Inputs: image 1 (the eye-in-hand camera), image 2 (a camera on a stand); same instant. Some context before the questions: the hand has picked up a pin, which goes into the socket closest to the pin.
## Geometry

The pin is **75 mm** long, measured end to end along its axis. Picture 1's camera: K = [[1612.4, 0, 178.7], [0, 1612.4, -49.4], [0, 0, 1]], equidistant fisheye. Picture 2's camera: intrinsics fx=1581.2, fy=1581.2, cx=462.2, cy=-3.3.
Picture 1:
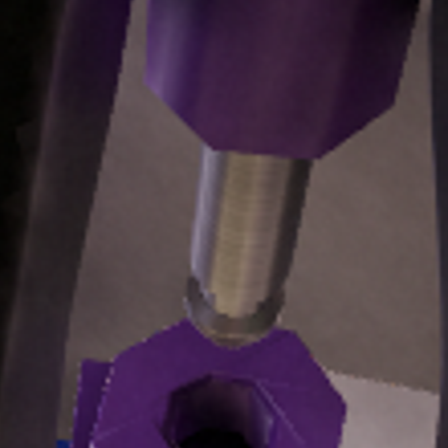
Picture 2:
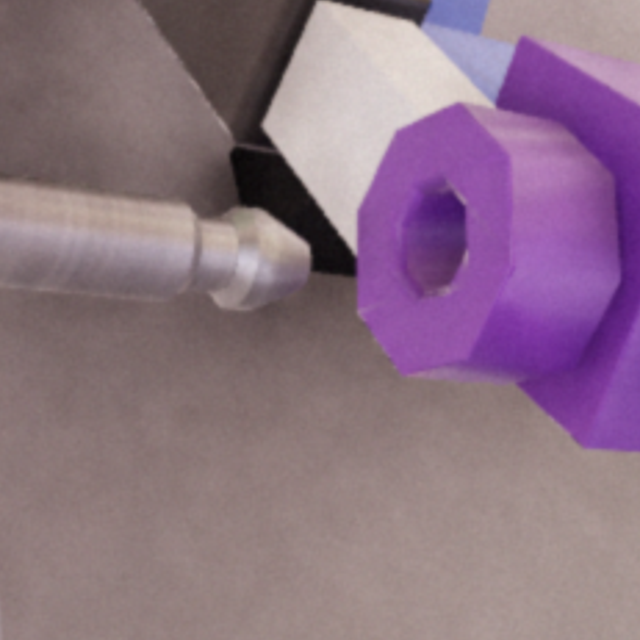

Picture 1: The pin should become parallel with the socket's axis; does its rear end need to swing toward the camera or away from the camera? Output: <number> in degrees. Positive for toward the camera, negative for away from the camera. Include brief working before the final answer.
If it were straight, the pin would be seen about 29° from end-on
It's seen about 28° from end-on
Its rear end leans 29 - 28 = 1° toward the camera, so its leading end points away from the camera
Answer: -1
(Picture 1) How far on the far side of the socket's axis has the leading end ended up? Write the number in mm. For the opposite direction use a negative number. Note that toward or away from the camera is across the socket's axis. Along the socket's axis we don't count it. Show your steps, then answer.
Picture 1: leading end at (230, 327), socket at (221, 425)
Picture 2: leading end at (299, 265), socket at (430, 236)
Let g be the gap along the axis, d the offset away from picture 1's camera, and s the offset to the right in picture 1
s ≈ -0.4 mm
In picture 1 it looks 8.4 mm out along the axis: 0.43 g + 0.9 d = 8.4
In picture 2 it looks 10.2 mm out along the axis: 0.81 g + 0.24 d + 0.54 s = 10.2
Solving: g = 11.8 mm, d = 3.7 mm
Answer: 3.7
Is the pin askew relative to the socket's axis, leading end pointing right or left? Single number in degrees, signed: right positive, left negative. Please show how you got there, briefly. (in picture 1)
Leading end at (230, 327)
30 mm back along its center line: (261, 126)
If it were straight, that would be at (256, 119)
The difference has a component of 5.6 px right
At about 14.44 px/mm, that's 5.6 / 14.44 = 0.4 mm
Its rear end leans asin(0.4 / 30) = 1° that way, so its leading end points left
Answer: -1
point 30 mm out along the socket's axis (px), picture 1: (244, 253)
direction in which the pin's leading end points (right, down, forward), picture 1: [-0.04, 0.65, 0.76]
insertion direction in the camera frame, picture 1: [-0.03, 0.67, 0.74]
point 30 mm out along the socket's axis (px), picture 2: (105, 199)
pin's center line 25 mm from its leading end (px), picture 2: (4, 229)
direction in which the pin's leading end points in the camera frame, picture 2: [0.79, 0.20, 0.58]
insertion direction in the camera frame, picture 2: [0.79, 0.18, 0.58]
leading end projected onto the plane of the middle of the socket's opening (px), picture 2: (417, 276)
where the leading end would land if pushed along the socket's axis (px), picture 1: (222, 389)
